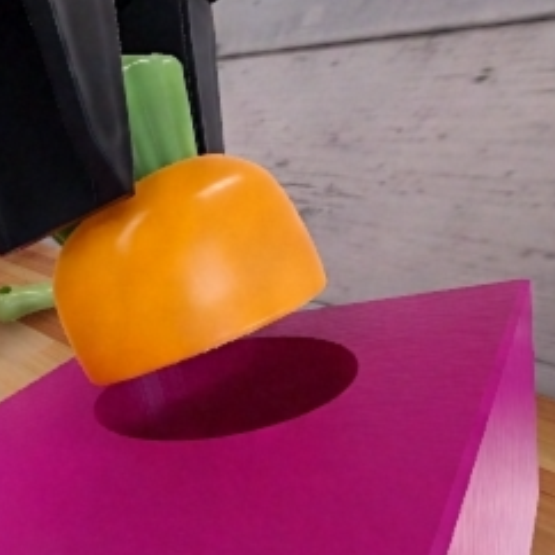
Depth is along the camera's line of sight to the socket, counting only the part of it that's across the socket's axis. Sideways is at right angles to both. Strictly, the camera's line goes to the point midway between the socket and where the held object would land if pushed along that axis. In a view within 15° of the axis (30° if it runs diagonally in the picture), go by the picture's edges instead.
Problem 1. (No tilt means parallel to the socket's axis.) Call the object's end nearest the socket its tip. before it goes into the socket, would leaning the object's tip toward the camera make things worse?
yes

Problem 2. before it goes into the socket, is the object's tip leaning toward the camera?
yes

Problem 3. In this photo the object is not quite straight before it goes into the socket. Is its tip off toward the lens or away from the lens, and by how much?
Toward the lens, 10.9°

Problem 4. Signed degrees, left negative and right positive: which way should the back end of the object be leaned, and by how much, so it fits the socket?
+9.3°
